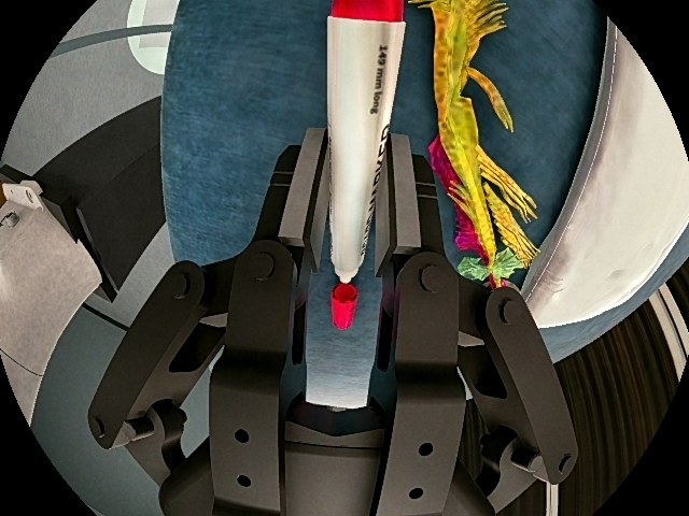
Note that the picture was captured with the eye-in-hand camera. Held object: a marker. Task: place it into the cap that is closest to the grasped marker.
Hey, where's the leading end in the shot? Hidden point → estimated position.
(345, 282)
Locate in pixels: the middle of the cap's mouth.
(344, 292)
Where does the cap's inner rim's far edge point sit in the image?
(345, 285)
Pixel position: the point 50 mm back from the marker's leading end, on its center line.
(349, 235)
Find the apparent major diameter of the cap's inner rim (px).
20 px
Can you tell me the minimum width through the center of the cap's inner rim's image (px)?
16 px
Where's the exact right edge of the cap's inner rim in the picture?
(354, 293)
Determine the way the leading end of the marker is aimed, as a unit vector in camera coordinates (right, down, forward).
[-0.03, 0.48, 0.87]
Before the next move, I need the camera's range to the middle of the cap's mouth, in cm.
16.0 cm
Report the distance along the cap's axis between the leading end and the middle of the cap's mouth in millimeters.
14.3 mm
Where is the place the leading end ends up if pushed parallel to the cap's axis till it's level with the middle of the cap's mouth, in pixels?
(344, 296)
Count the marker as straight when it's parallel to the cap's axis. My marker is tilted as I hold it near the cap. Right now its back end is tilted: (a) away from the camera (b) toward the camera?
b
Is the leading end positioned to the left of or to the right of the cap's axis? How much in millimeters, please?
left, 0.1 mm
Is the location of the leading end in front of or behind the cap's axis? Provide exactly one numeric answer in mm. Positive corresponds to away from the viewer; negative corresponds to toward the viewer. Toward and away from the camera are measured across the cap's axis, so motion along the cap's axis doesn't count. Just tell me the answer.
-2.8
